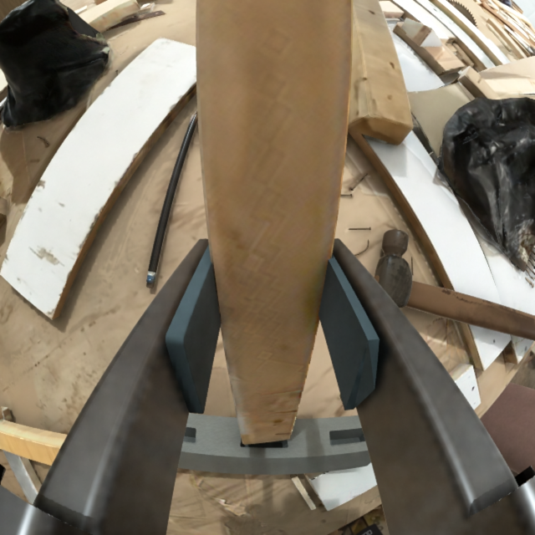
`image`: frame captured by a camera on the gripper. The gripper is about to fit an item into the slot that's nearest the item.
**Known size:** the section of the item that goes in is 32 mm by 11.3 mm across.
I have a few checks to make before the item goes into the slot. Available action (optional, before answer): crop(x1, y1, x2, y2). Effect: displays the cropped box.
crop(190, 330, 340, 480)
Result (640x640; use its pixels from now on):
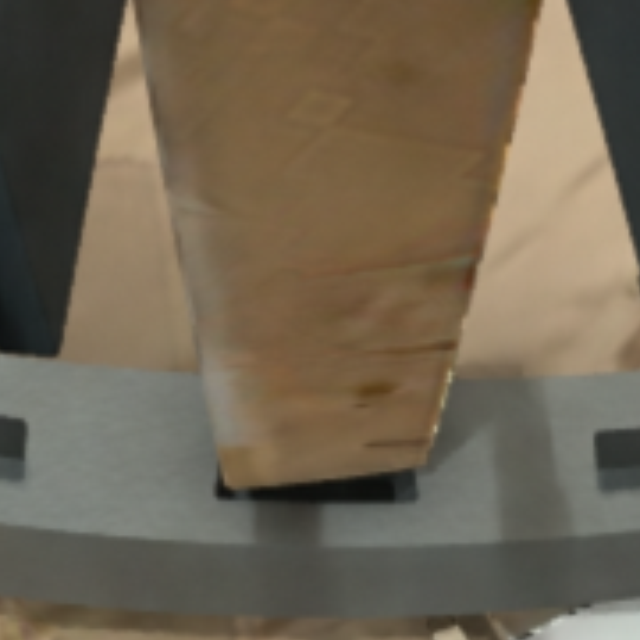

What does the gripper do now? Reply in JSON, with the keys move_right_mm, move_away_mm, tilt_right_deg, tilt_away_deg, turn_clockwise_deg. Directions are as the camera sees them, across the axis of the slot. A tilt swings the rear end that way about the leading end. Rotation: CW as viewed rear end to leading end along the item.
{"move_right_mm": -0.2, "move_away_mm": -1.7, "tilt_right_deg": 4, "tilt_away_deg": 8, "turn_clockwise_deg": 7}
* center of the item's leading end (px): [322, 448]
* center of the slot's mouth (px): [316, 470]
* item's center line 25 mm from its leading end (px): [323, 397]
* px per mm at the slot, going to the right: 6.2
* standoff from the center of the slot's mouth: 5 mm
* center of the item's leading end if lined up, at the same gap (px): [319, 457]
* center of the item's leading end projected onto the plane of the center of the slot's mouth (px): [319, 461]
